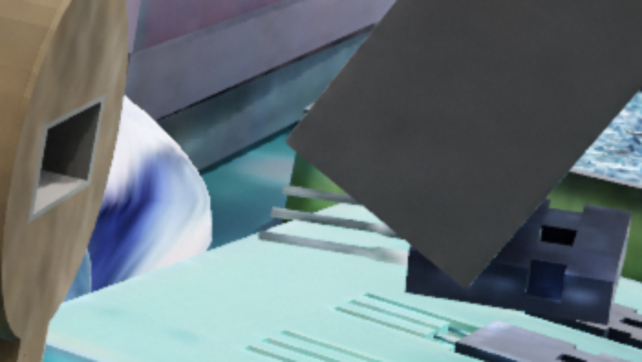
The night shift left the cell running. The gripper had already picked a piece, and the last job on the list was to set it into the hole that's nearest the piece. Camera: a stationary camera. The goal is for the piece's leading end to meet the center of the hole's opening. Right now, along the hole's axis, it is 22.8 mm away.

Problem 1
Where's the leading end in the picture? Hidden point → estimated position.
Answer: [271, 211]
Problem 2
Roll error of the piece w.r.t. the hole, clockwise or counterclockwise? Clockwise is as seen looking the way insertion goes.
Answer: counterclockwise
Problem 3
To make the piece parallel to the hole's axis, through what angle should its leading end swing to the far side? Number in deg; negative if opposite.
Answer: -0.8
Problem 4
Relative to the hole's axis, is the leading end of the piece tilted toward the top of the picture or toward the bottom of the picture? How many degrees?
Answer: down, 4.3 degrees
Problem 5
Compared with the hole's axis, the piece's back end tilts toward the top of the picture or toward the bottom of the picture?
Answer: up
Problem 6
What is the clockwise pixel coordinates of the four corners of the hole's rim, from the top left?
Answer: [47, 129], [101, 101], [87, 180], [33, 214]
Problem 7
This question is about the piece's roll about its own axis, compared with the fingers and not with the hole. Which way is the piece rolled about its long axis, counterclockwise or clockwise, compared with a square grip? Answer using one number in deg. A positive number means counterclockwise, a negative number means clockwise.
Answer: 13.4
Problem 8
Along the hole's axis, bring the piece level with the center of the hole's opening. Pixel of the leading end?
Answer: [66, 163]
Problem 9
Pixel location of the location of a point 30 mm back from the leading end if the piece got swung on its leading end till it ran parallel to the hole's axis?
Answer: [552, 278]
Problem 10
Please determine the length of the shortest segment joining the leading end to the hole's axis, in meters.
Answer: 0.0008 m
